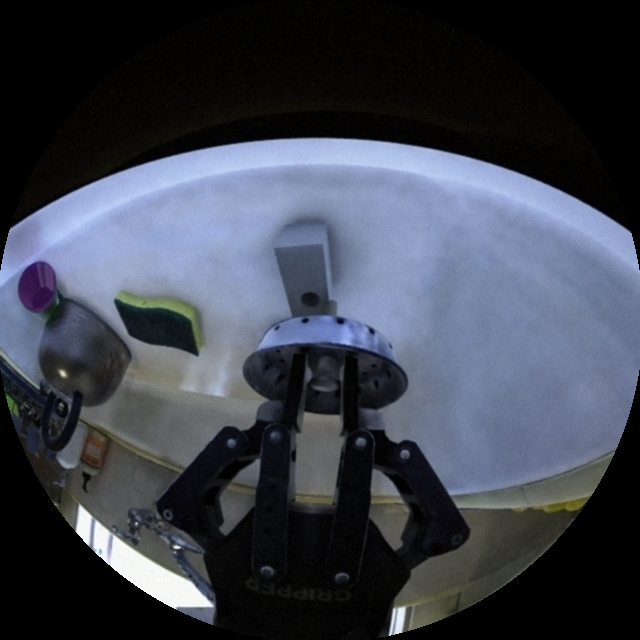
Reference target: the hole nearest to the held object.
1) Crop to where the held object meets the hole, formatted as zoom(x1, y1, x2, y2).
zoom(270, 260, 390, 380)
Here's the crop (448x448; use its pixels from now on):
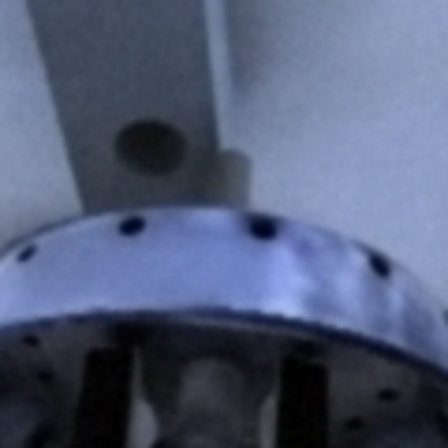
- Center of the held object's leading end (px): [232, 161]
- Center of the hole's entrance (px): [151, 149]
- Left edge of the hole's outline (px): [113, 145]
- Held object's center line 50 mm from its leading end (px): [208, 412]
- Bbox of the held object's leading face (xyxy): [210, 145, 254, 176]
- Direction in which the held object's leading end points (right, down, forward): [0.10, -0.75, 0.66]
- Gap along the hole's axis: 2.3 mm
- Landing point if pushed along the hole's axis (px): [232, 152]
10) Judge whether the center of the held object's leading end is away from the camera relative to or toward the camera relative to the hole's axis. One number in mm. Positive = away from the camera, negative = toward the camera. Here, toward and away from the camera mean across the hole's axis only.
-1.0
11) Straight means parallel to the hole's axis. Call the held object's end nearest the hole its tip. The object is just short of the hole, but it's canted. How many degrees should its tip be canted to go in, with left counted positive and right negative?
+2°
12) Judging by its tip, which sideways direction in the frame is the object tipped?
Right
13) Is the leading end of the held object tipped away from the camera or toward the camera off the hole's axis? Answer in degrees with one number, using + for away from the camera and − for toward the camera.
-1
